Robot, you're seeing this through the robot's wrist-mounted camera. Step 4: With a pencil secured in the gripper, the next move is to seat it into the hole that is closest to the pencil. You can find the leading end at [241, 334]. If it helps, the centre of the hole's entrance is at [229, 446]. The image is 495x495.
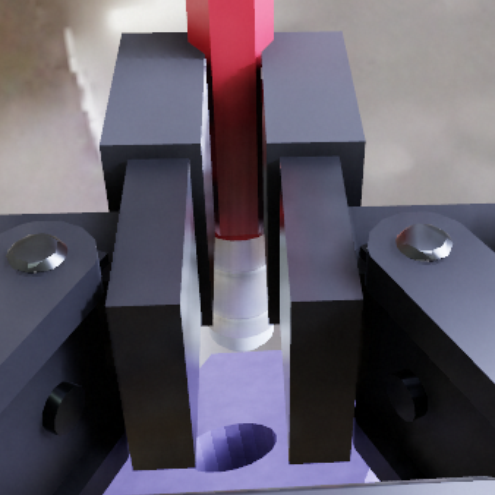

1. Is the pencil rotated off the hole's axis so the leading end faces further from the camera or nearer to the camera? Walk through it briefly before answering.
If it were straight, the pencil would be seen about 69° from end-on
It's seen about 46° from end-on
Its rear end leans 69 - 46 = 23° nearer to the camera, so its leading end points further from the camera
Answer: Further
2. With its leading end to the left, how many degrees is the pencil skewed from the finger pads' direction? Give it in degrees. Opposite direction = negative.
0
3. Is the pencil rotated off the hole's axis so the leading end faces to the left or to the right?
Left
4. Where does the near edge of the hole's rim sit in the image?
[233, 469]
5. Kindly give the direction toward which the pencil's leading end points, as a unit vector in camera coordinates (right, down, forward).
[-0.03, 0.79, 0.61]
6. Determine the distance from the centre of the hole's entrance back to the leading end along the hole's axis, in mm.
12.4
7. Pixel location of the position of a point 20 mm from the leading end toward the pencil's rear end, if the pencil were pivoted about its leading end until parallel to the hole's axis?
[204, 147]
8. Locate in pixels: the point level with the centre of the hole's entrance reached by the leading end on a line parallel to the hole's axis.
[262, 439]
